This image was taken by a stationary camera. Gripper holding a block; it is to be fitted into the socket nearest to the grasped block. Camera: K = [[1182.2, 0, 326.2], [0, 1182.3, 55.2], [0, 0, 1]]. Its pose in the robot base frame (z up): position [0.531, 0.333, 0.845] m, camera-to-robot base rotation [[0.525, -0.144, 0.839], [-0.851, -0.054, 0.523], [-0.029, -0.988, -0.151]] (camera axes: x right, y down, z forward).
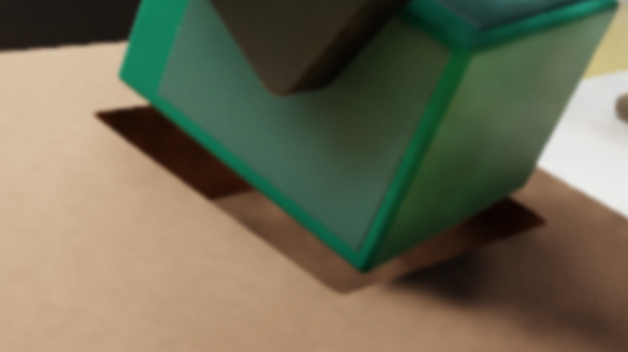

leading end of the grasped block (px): x=328, y=136
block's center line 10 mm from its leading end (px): x=361, y=59
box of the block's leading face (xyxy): [112, 32, 525, 280]
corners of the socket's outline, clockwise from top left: x=88, y=113, x=315, y=81, x=551, y=222, x=339, y=296
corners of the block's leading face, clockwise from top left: x=112, y=78, x=303, y=32, x=525, y=189, x=362, y=280
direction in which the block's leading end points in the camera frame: [-0.35, 0.84, 0.42]
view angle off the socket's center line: 66.1°
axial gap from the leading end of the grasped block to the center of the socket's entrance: 4 mm
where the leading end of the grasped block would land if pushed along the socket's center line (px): x=319, y=167

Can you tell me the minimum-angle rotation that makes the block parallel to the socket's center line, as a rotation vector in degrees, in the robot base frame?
[-8, 3, 1]

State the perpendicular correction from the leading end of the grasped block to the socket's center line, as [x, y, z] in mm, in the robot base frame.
[0.5, -0.5, -0.2]

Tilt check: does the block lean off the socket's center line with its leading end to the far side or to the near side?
far side

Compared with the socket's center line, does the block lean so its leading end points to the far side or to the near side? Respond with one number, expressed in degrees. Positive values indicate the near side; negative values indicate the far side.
-6.3

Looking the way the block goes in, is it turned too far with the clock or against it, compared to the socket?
Against it

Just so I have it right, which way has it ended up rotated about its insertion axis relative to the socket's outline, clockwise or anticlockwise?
Anticlockwise

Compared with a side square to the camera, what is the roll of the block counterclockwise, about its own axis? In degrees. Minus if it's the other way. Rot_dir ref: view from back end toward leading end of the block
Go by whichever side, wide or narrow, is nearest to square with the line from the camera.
-26.7

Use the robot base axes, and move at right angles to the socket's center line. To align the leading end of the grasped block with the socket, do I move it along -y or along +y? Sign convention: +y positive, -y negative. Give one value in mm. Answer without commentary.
0

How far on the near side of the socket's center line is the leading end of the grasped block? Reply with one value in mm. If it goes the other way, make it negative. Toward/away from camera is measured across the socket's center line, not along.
0

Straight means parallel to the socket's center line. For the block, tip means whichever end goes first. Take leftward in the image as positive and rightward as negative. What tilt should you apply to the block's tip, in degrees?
-6.0°

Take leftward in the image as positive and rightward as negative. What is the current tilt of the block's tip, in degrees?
6.0°
